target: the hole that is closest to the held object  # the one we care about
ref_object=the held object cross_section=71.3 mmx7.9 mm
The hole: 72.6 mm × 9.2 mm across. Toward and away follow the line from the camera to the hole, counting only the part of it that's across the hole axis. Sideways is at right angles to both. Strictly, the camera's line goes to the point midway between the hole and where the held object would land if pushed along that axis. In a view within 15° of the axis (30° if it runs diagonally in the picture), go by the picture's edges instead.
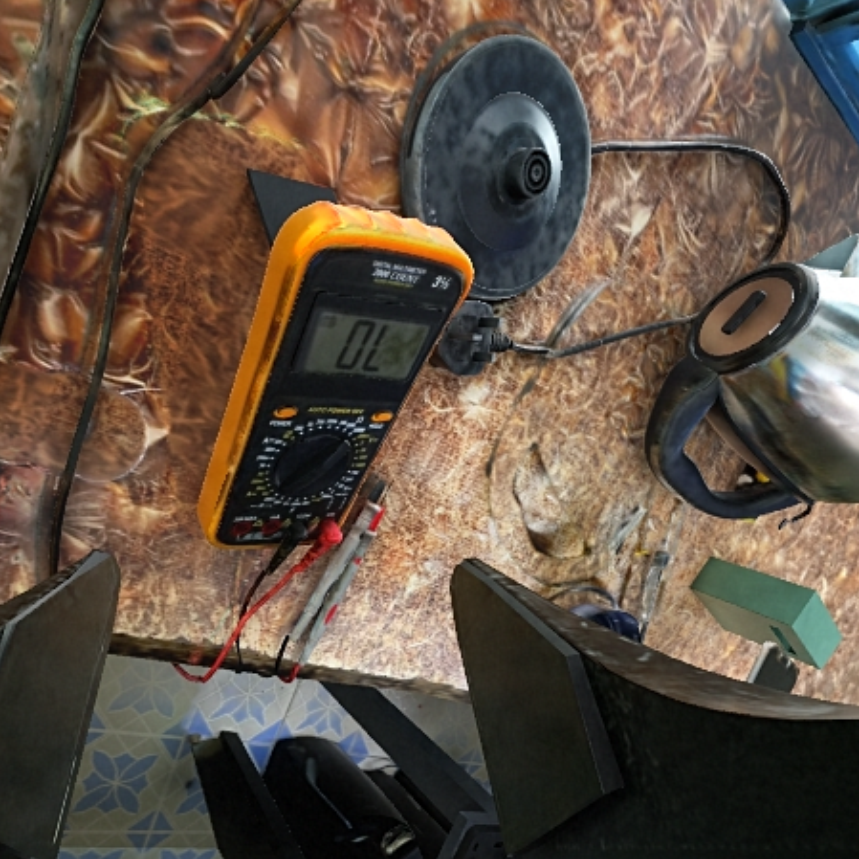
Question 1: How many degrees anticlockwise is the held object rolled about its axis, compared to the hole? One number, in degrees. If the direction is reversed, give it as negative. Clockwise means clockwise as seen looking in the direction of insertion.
6
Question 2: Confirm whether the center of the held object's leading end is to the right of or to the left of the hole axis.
Right
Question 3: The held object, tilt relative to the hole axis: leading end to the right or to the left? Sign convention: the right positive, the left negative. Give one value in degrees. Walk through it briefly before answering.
Leading end at (783, 654)
30 mm back along its center line: (770, 681)
If it were straight, that would be at (766, 679)
The difference has a component of 4.2 px to the right
At about 1.33 px/mm, that's 4.2 / 1.33 = 3.2 mm
Its back end leans asin(3.2 / 30) = 6° that way, so its leading end points to the left
=> -6
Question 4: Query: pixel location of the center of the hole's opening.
(783, 640)
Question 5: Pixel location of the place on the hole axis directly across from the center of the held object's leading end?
(773, 655)
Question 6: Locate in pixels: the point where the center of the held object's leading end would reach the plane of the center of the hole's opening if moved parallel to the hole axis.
(794, 638)
